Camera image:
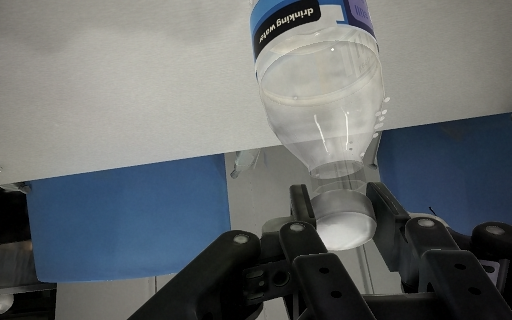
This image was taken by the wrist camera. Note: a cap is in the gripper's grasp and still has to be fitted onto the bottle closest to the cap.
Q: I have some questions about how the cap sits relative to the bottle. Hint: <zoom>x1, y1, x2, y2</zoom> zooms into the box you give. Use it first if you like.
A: <zoom>290, 150, 410, 270</zoom>
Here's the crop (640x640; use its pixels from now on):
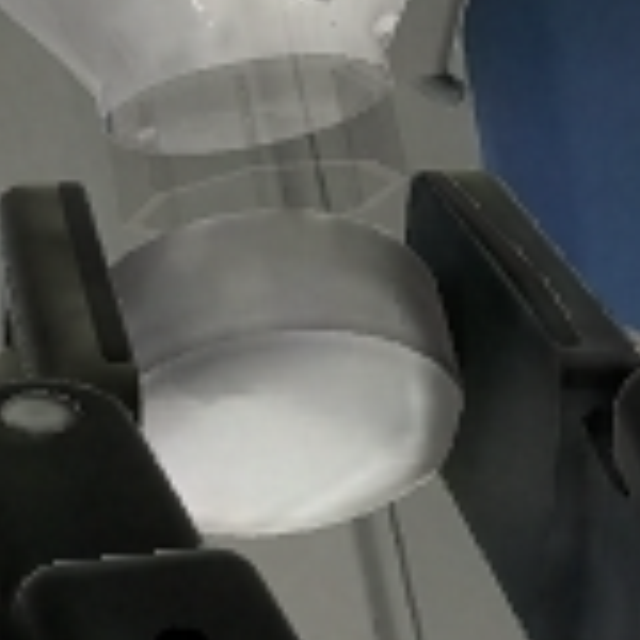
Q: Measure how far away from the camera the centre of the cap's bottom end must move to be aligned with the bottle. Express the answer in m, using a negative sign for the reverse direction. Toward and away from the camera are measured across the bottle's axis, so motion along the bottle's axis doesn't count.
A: 0.0049
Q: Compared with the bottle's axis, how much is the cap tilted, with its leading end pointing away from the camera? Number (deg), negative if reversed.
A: 23
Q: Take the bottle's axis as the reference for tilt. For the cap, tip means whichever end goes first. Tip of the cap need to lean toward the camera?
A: Yes
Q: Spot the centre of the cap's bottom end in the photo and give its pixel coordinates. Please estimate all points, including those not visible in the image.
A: (251,317)
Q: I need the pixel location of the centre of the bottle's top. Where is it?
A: (264,203)
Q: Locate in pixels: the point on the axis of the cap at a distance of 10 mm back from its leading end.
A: (271,421)
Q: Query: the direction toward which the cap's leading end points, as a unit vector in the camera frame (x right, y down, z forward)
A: [-0.01, -0.73, 0.69]
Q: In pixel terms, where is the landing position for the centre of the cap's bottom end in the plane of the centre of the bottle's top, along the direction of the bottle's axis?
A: (228,194)
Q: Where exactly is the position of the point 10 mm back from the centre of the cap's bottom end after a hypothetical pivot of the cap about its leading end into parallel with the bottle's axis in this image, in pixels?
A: (274,439)
